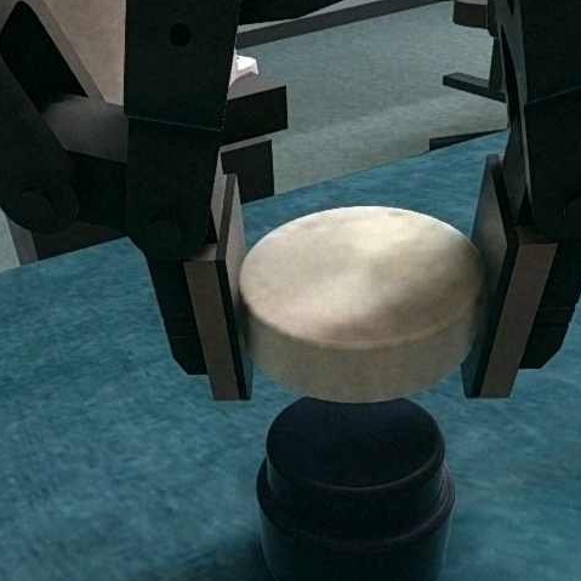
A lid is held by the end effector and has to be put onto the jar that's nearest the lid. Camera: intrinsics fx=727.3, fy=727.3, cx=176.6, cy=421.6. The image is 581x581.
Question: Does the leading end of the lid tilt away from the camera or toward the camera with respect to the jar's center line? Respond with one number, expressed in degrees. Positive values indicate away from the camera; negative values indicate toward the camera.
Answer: 7.7
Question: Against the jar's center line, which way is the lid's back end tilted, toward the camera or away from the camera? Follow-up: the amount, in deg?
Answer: toward, 7.7°
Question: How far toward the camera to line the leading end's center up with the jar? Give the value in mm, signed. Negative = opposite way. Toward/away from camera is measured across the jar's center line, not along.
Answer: 2.0
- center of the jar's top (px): (353, 433)
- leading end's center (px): (355, 326)
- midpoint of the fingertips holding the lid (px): (354, 345)
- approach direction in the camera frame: [0.14, 0.78, 0.61]
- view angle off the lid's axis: 50.9°
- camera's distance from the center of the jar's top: 14.7 cm
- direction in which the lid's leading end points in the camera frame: [0.15, 0.69, 0.71]
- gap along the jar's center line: 23.3 mm
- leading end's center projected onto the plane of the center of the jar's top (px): (353, 427)
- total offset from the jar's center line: 2.0 mm
